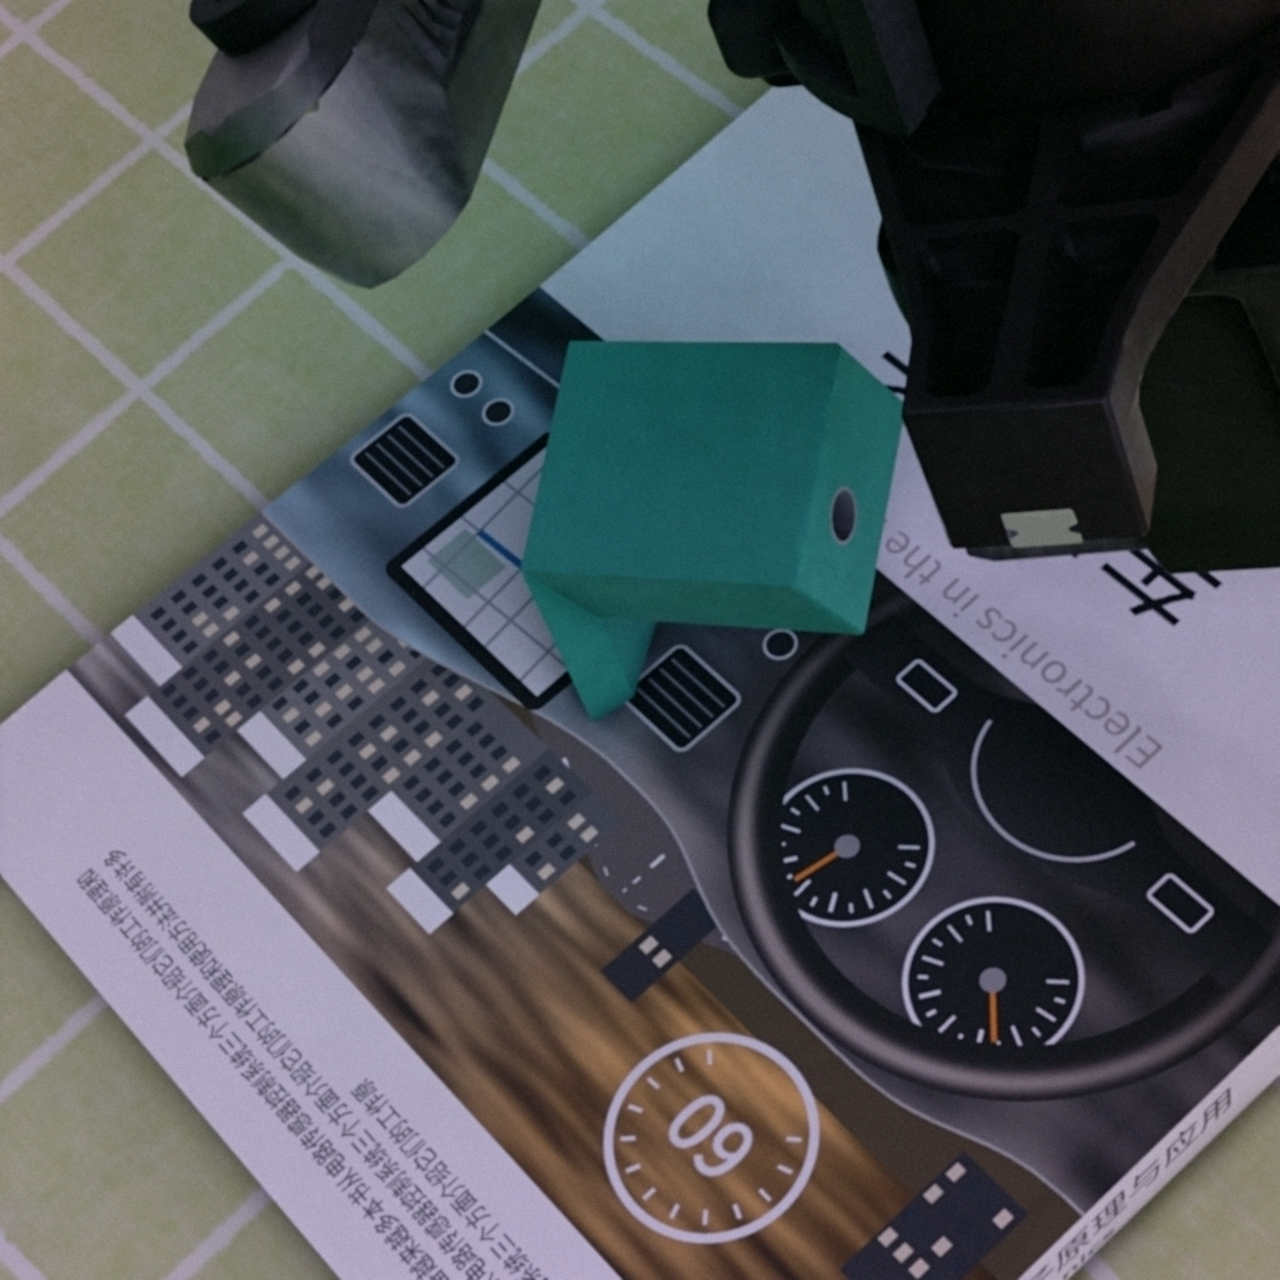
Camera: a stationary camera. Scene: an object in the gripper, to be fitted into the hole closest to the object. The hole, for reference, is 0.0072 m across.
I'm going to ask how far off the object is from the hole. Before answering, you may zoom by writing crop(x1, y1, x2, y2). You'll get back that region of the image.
crop(780, 420, 990, 630)
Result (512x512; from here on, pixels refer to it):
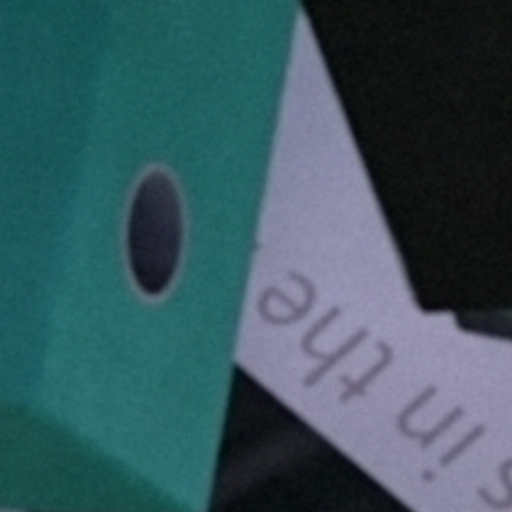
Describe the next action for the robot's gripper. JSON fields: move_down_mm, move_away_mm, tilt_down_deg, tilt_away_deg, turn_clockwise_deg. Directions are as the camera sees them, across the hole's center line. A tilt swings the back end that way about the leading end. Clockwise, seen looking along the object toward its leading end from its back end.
{"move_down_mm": -2.9, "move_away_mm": -0.1, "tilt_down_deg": 7, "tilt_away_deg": -7, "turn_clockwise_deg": 0}
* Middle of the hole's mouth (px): (155, 233)
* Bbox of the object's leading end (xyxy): [446, 254, 471, 339]
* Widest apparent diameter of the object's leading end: 86 px
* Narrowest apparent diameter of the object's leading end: 24 px
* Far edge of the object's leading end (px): (471, 298)
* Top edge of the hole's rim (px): (158, 171)
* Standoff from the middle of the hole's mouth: 19.2 mm
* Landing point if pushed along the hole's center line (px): (153, 282)
